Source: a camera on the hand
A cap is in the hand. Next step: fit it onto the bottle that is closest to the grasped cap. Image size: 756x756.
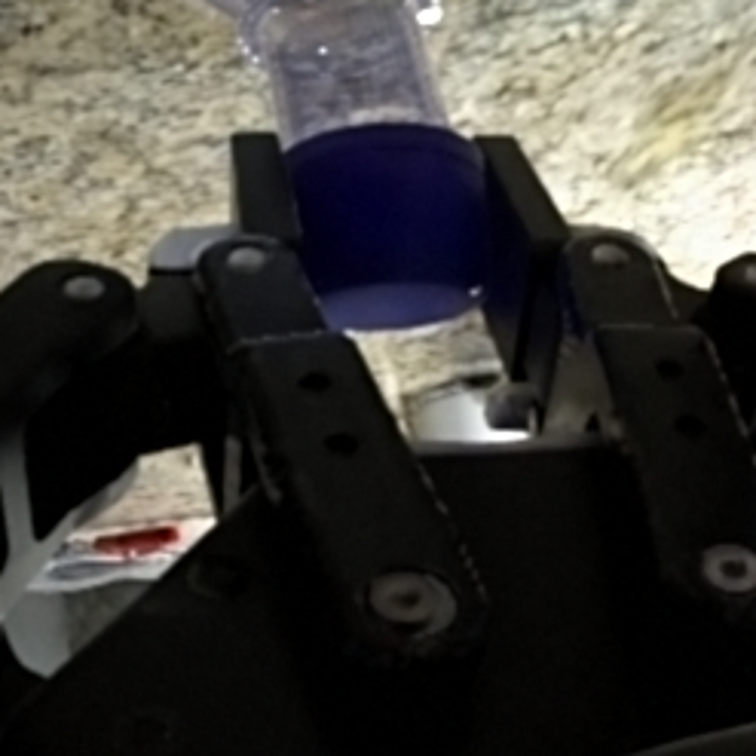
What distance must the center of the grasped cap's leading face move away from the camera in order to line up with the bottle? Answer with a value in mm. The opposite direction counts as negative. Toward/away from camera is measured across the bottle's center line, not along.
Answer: -2.6
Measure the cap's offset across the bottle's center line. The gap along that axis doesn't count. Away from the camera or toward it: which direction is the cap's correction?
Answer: Toward the camera.
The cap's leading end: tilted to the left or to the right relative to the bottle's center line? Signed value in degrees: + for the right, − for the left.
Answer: 7.7
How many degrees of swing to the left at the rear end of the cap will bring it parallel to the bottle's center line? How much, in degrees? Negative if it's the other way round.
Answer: -7.7
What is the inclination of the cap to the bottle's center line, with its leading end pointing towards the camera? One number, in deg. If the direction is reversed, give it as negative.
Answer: 0.8
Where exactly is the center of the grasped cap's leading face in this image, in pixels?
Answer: (376, 166)
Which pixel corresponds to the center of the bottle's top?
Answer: (367, 143)
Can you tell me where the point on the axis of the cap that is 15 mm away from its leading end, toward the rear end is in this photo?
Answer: (383, 262)
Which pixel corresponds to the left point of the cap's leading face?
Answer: (272, 176)
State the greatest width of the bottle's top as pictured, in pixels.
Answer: 171 px
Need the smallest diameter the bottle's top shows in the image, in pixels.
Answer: 74 px
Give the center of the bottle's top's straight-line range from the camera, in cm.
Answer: 16.4 cm
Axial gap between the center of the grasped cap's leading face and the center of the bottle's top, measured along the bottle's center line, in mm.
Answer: 2.8 mm
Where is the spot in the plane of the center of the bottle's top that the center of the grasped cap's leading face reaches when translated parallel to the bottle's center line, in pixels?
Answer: (372, 149)
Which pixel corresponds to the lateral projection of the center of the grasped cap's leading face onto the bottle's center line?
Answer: (371, 160)
